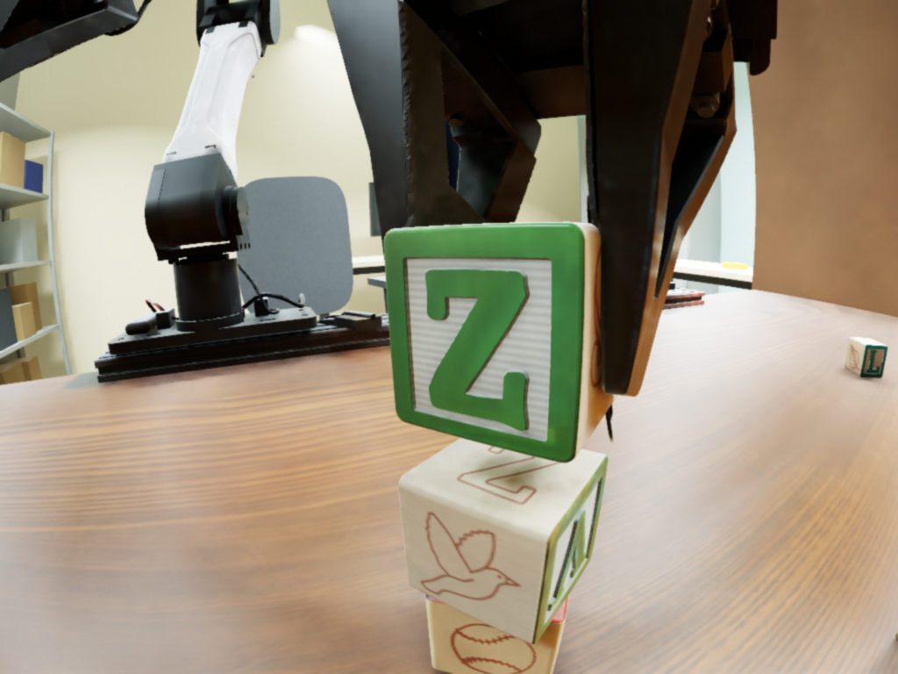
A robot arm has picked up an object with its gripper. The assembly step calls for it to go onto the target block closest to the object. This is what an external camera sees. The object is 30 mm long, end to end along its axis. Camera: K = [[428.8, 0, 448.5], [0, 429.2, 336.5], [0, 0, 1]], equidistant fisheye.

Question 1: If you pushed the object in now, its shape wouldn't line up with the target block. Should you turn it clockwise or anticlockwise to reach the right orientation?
Turn it clockwise.

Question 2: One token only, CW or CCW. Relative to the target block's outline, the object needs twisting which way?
CW

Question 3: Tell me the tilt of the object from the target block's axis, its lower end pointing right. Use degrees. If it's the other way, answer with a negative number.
1

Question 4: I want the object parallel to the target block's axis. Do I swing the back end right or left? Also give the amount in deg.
right, 1°

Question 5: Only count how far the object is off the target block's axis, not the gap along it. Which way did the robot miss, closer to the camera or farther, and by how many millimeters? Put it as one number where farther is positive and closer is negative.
-2.1 mm

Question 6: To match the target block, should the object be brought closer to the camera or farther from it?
Farther

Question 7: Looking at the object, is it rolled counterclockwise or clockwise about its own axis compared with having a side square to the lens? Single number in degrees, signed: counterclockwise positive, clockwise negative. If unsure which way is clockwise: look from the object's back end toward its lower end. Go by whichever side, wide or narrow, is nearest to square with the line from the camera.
-25
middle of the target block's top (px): [509, 466]
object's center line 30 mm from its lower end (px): [518, 227]
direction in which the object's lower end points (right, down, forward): [0.04, 0.97, 0.24]
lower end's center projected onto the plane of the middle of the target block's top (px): [516, 472]
